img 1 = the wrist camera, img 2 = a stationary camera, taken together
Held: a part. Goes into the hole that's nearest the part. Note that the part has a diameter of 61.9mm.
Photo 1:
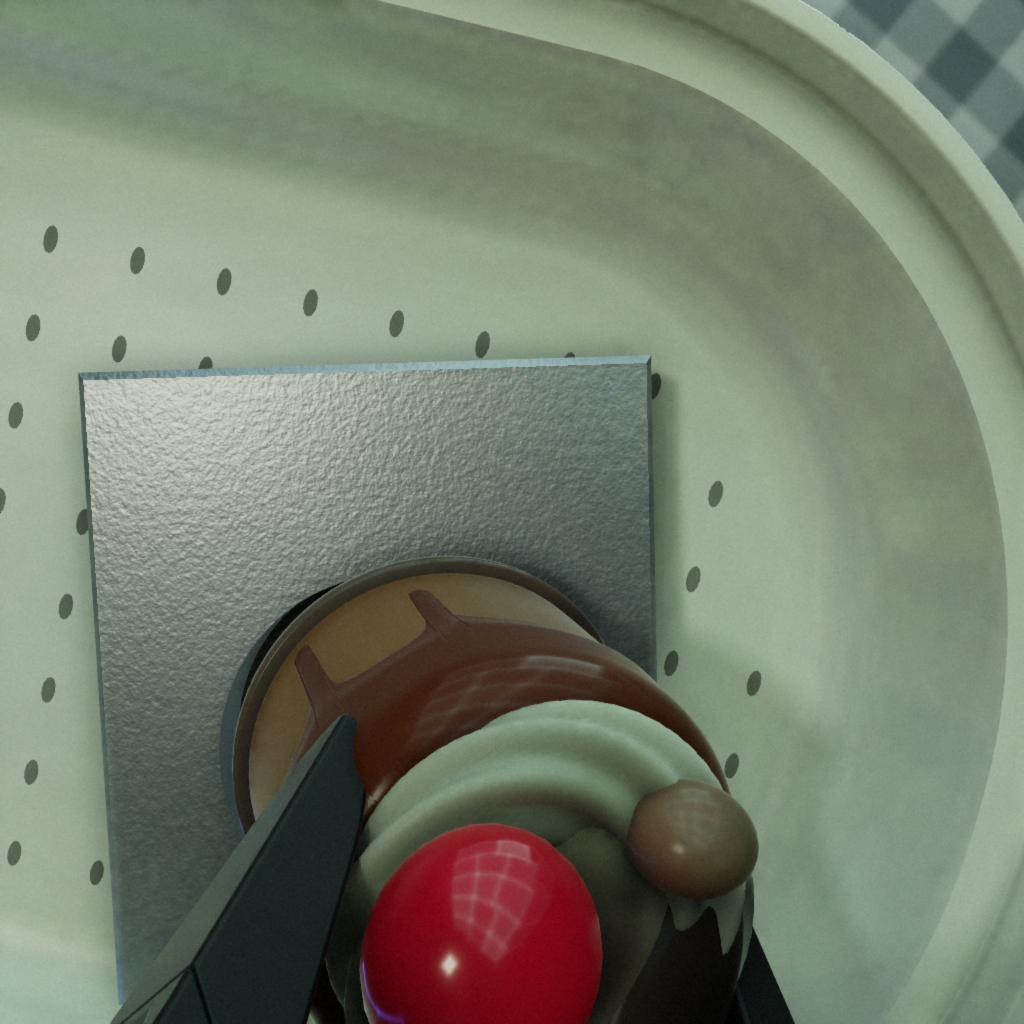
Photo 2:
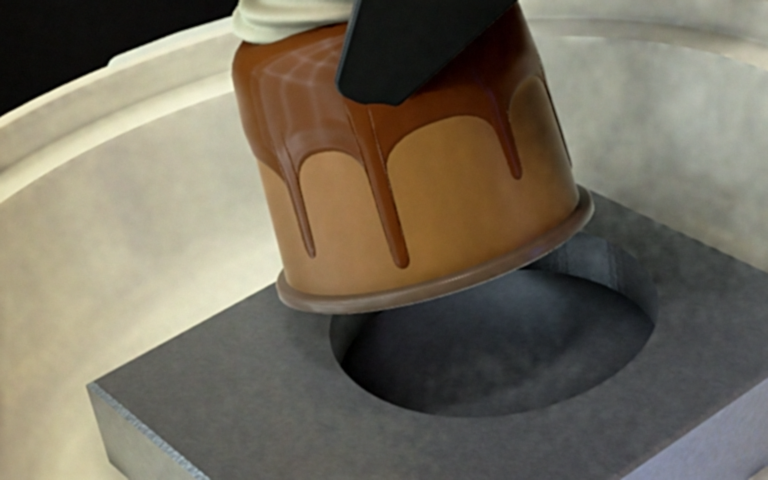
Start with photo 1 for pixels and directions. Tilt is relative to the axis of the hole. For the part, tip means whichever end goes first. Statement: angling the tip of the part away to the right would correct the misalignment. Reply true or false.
true
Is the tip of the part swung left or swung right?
It's swung left.
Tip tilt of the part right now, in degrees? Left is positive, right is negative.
+18°
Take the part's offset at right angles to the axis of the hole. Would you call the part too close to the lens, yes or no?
Yes
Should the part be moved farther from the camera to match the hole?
Yes
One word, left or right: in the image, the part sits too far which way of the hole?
right
